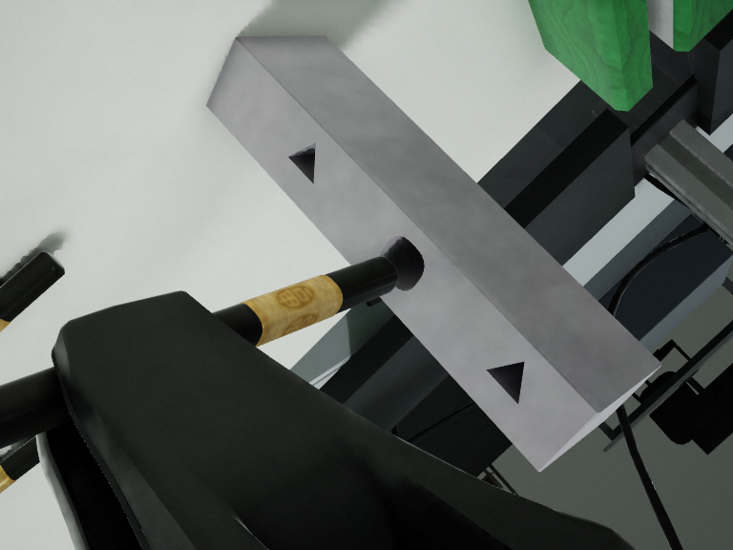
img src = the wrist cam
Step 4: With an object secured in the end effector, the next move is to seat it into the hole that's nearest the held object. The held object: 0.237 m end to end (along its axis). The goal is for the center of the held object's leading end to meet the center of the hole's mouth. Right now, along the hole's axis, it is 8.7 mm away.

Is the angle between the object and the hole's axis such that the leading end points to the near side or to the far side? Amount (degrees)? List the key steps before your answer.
If it were straight, the object would be seen about 40° from end-on
It's seen about 40° from end-on
Its rear end leans 40 - 40 = 0°
Answer: 0°
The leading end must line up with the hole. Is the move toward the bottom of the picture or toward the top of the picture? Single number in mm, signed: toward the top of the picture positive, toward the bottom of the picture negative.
0.9
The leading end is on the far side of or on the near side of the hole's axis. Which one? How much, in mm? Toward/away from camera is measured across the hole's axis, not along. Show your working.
Leading end at [385, 273], hole at [401, 263]
Gap along the axis ≈ 8.7 mm
Pushed straight in, it lands at [412, 264]
Its miss has a component of 10.2 px to the near side
Scale that way ≈ 3.92 px/mm
Offset = 10.2 / 3.92 = 2.6 mm
Answer: Near side, 2.6 mm
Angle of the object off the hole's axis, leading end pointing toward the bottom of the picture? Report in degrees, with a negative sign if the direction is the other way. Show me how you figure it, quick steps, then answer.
Leading end at [385, 273]
30 mm back along its center line: [276, 314]
If it were straight, that would be at [274, 312]
The difference has a component of 2.6 px toward the bottom of the picture
At about 6.07 px/mm, that's 2.6 / 6.07 = 0.4 mm
Its rear end leans asin(0.4 / 30) = 1° that way, so its leading end points toward the top of the picture
Answer: -1
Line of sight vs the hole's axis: 39°
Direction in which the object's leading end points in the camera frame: [0.62, -0.22, 0.75]
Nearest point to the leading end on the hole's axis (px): [374, 272]
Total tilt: 1°
